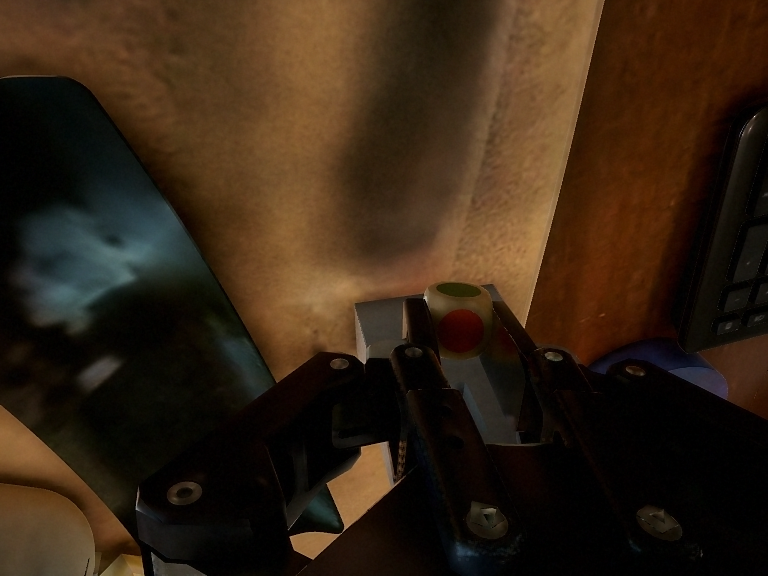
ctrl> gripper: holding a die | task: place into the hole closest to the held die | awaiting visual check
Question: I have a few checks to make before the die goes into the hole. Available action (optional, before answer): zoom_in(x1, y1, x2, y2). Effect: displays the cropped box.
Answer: zoom_in(330, 240, 590, 500)
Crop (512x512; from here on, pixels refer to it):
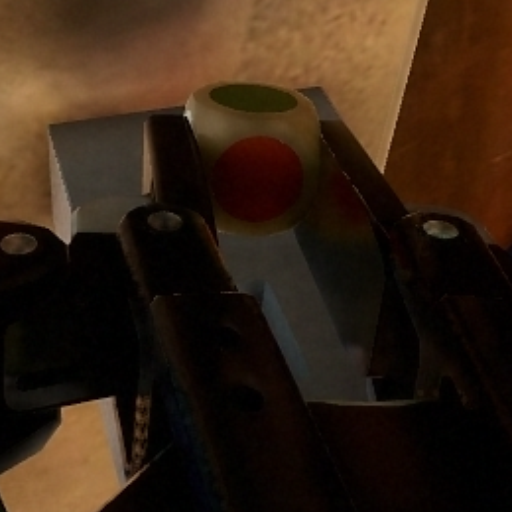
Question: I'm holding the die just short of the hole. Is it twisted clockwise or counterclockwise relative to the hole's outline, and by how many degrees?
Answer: Clockwise, 11 degrees.
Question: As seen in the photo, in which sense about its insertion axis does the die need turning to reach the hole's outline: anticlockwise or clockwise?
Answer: anticlockwise
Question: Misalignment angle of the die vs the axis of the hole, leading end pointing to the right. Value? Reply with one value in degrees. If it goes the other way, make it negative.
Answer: 0
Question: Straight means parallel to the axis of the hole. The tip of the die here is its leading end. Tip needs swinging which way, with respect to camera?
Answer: Away from the camera.
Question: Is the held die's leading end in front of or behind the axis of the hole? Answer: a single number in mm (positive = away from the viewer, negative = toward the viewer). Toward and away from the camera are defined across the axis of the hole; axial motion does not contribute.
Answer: 5.1
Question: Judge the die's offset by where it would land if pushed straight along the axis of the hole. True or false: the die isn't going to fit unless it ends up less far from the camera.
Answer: True
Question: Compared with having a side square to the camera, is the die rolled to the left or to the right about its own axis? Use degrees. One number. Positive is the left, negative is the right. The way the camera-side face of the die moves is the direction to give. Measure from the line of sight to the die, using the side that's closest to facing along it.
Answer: -11
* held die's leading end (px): (241,211)
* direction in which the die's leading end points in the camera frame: [-0.05, 0.95, 0.31]
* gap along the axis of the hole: 27.0 mm
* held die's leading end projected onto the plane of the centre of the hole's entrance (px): (231,315)
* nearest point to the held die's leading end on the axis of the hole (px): (238,232)
